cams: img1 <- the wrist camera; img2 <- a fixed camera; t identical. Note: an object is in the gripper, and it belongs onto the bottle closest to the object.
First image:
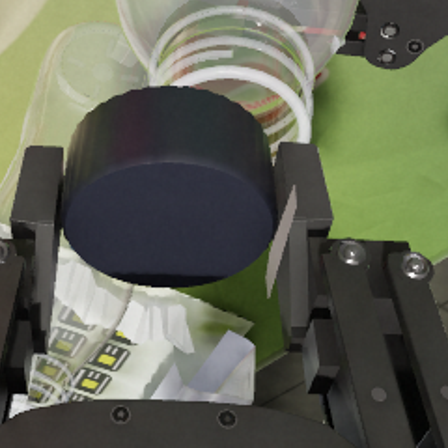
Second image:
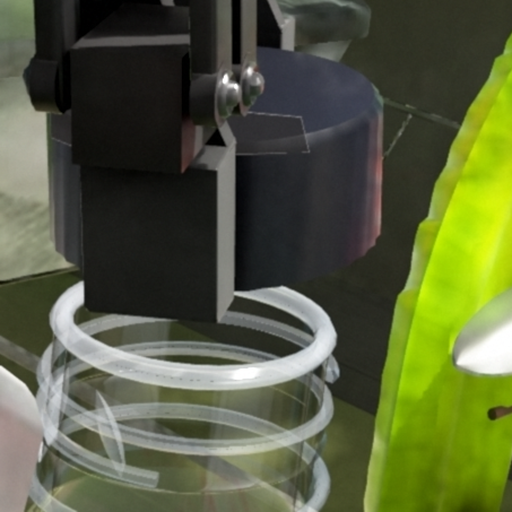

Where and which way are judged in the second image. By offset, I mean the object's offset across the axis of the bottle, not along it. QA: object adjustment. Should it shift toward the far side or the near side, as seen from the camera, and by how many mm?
Near side, 11.2 mm
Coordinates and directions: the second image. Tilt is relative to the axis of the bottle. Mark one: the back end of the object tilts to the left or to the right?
left
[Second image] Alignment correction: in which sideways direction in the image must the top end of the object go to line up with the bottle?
Right
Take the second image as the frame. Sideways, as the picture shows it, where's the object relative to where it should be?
Too far right
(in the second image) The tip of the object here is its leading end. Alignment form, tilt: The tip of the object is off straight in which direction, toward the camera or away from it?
The tip is off straight by 4° away from the camera.
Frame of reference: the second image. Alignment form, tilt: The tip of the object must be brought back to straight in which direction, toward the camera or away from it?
The tip must be brought back 4° toward the camera.
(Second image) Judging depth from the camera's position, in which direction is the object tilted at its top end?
Toward the camera's position
